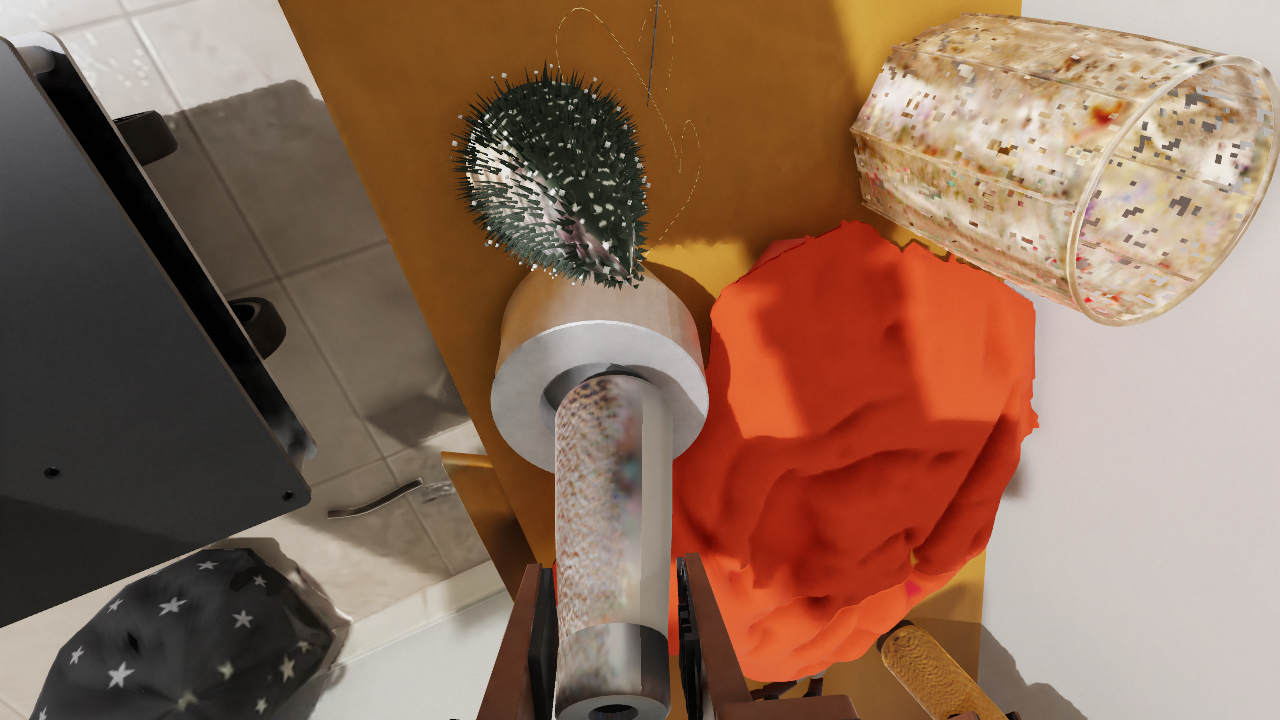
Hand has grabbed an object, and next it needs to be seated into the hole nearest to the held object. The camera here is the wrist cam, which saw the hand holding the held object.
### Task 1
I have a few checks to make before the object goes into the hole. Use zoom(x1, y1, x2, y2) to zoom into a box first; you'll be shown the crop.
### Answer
zoom(370, 80, 1010, 720)
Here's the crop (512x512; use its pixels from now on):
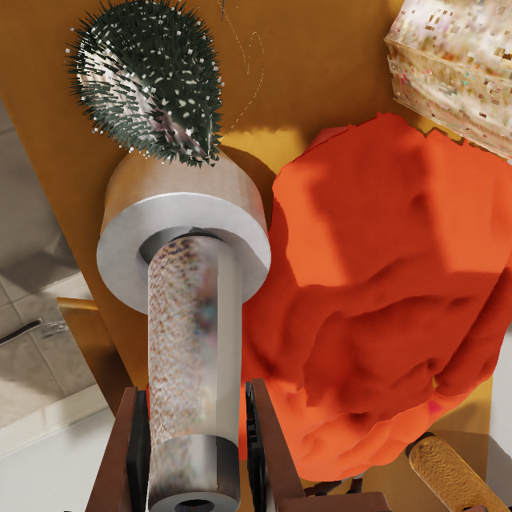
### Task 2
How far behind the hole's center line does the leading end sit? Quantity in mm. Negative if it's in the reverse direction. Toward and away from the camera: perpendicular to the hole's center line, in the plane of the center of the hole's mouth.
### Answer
-10.1
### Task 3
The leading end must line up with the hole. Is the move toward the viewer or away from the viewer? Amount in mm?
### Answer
10.1 mm away
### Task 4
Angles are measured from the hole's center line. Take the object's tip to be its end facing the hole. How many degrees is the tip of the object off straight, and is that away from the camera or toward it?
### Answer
4°, toward the camera
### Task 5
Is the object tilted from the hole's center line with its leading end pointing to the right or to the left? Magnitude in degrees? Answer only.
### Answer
0 deg
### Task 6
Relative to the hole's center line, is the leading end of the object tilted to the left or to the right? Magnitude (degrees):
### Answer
0 deg
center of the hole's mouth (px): [184, 263]
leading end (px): [195, 256]
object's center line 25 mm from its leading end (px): [195, 297]
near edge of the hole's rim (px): [184, 225]
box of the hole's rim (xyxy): [135, 226, 233, 297]
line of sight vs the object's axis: 46 deg
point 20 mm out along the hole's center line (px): [184, 293]
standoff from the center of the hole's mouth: 5.3 mm
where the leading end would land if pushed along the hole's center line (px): [195, 248]
